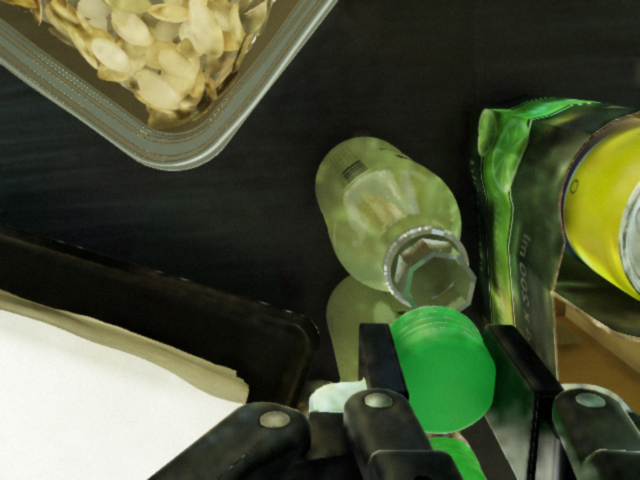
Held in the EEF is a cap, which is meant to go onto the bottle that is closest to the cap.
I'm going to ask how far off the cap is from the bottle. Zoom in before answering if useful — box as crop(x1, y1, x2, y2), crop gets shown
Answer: crop(270, 190, 520, 440)
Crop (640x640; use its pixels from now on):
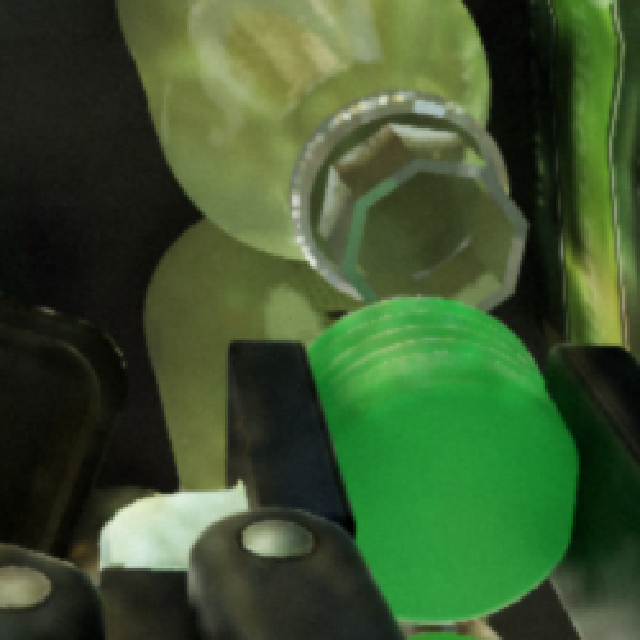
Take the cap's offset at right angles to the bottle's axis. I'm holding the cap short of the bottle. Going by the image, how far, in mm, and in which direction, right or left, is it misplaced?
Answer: 7.2 mm, left
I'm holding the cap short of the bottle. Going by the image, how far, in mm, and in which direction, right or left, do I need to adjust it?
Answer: 7.2 mm, right
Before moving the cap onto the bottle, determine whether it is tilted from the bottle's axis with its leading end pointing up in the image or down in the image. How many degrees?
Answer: 3° up
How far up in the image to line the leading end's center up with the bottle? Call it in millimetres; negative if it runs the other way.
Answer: 9.8
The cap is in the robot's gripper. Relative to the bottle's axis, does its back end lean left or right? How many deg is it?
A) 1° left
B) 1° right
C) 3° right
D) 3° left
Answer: D
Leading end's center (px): (408, 412)
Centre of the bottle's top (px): (435, 247)
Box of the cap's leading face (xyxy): [278, 290, 538, 527]
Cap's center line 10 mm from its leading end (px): (427, 461)
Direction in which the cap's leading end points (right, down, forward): [-0.02, -0.30, 0.95]
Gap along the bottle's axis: 20.5 mm
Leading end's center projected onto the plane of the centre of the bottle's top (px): (366, 335)
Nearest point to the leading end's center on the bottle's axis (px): (486, 315)
